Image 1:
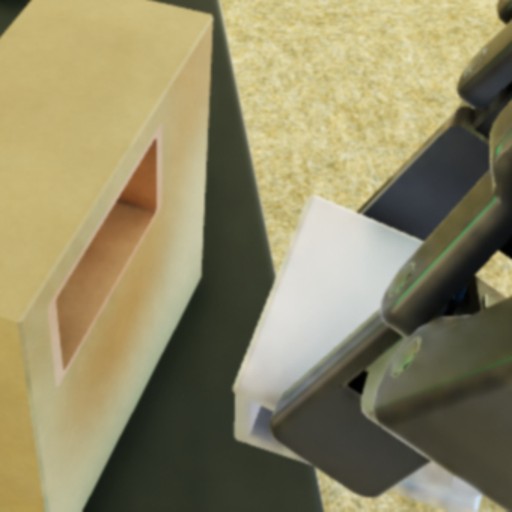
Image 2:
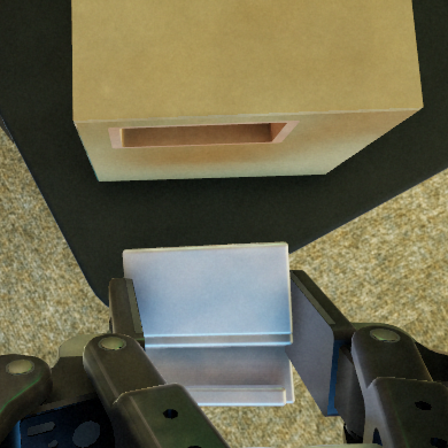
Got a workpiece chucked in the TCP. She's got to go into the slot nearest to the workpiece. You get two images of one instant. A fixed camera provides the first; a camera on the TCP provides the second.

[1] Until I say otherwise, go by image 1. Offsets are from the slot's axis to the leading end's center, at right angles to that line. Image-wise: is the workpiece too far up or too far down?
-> Too far down
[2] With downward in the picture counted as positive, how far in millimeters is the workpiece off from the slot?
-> +2 mm
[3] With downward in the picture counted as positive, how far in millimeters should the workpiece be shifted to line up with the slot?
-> -2 mm
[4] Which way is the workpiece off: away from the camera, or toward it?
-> away
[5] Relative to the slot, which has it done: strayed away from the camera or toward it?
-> away
